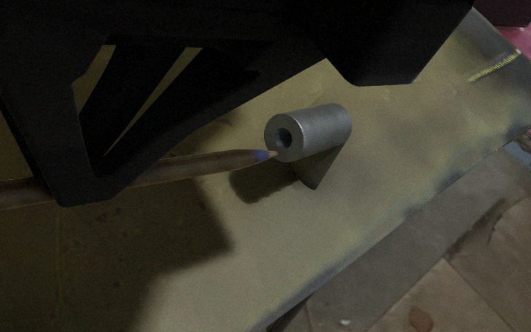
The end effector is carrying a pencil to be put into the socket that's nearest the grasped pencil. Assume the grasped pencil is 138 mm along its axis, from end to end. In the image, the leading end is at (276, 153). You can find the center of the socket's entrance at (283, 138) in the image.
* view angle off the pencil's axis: 47°
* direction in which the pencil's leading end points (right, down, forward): [0.74, -0.13, 0.66]
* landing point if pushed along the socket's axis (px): (282, 151)
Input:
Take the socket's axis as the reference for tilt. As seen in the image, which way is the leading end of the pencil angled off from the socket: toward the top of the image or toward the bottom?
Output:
bottom
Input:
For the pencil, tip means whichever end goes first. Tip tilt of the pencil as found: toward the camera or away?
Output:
As found, the tip is tilted 8° toward the camera.
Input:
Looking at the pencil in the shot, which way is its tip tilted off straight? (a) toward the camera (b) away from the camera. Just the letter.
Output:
a
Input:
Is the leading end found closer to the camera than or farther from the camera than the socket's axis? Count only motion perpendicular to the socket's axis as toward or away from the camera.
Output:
farther
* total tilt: 10°
